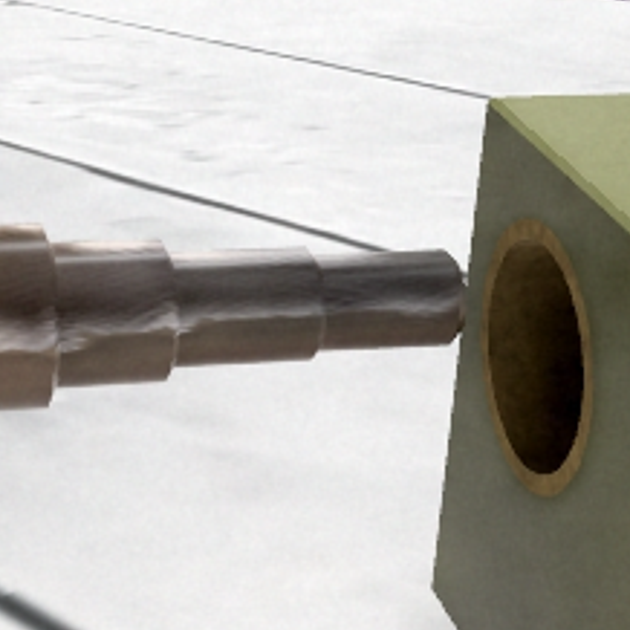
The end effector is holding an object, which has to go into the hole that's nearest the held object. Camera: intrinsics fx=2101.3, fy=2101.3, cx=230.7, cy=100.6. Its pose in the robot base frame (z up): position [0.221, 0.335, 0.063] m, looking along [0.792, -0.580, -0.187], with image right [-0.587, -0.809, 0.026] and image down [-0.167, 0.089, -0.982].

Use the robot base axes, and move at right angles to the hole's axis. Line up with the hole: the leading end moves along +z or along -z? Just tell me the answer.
-z

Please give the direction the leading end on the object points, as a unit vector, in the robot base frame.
[-0.41, -0.91, 0.01]

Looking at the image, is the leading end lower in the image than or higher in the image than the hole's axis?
Higher

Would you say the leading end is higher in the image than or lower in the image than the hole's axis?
Higher

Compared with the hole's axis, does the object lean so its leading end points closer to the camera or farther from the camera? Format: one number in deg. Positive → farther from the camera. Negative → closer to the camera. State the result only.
-4

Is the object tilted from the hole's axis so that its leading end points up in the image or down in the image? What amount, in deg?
0°

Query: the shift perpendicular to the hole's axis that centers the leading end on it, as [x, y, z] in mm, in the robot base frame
[-1.4, 0.5, -3.5]

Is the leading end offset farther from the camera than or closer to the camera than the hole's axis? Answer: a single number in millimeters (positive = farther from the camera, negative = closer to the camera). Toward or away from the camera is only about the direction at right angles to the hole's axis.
0

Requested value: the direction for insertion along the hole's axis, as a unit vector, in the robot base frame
[-0.35, -0.94, 0.00]
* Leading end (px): (455, 296)
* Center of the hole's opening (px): (533, 356)
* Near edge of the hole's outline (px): (582, 355)
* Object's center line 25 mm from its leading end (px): (36, 316)
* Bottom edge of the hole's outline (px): (541, 475)

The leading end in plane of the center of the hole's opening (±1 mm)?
No
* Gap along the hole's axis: 5 mm
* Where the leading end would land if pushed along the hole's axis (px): (526, 293)
